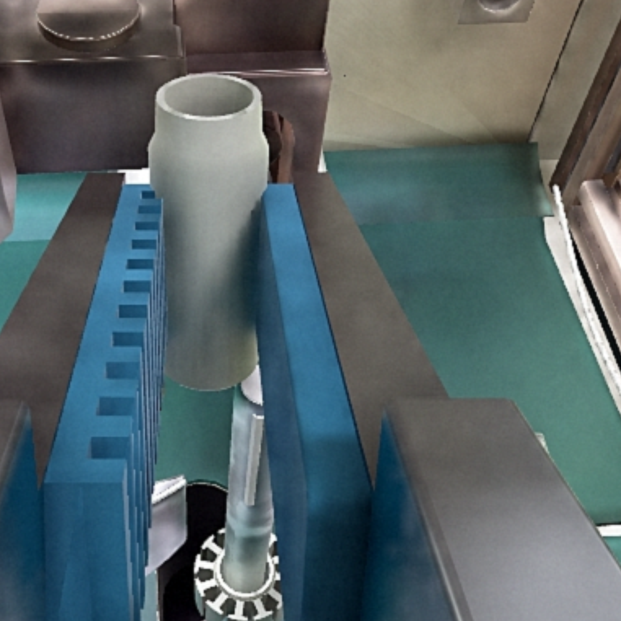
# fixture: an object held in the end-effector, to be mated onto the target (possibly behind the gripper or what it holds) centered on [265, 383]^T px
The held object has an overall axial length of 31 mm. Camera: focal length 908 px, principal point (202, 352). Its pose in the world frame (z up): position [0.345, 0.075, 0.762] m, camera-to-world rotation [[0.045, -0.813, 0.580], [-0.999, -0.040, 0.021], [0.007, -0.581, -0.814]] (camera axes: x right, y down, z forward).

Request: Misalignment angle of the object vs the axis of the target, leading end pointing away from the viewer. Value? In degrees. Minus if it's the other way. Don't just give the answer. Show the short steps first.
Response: If it were straight, the object would be seen about 35° from end-on
It's seen about 49° from end-on
Its back end leans 49 - 35 = 14° away from the viewer, so its leading end points toward the viewer
Answer: -14
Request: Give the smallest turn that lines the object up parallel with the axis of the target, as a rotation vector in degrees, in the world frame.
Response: [1, -14, 0]
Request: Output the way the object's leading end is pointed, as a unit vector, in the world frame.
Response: [-0.24, -0.02, -0.97]
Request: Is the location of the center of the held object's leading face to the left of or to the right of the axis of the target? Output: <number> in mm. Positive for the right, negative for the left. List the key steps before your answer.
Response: Leading end at (208, 359), target at (265, 383)
Gap along the axis ≈ 11.5 mm
Pushed straight on, it lands at (206, 414)
Its miss has a component of 56.0 px to the left
Scale that way ≈ 8.28 px/mm
Offset = 56.0 / 8.28 = 6.8 mm
Answer: -6.8
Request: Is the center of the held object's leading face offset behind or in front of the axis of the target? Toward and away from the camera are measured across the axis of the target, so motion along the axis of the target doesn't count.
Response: In front
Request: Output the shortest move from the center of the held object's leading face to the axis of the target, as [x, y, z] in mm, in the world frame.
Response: [4.8, -6.9, 0.0]
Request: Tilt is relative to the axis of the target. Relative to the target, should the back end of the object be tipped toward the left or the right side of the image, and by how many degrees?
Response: Toward the right side, 2 degrees
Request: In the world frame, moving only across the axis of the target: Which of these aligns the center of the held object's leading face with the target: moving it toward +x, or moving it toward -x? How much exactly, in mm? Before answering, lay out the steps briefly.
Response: Move to the right ≈ 6.8 mm, along [-0.04, -1.00, 0.00]
Move away from the viewer ≈ 5.0 mm, along [1.00, -0.04, 0.00]
x: 6.8 × -0.04 + 5.0 × 1.0 = 4.7 mm
Answer: +x, 4.7 mm
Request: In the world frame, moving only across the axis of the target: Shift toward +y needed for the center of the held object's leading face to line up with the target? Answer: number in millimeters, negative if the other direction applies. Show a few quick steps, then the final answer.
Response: Move to the right ≈ 6.8 mm, along [-0.04, -1.00, 0.00]
Move away from the viewer ≈ 5.0 mm, along [1.00, -0.04, 0.00]
y: 6.8 × -1.0 + 5.0 × -0.04 = -7.0 mm
Answer: -7.0
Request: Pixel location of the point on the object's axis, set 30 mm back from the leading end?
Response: (208, 101)
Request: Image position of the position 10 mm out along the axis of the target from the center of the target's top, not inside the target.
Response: (270, 334)
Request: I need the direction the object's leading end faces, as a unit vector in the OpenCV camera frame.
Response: [0.00, 0.76, 0.65]
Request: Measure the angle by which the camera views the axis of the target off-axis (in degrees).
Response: 34°
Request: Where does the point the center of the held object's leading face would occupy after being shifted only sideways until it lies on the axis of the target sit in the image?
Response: (271, 326)
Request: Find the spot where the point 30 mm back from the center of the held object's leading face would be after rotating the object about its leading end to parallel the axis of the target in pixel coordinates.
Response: (212, 149)
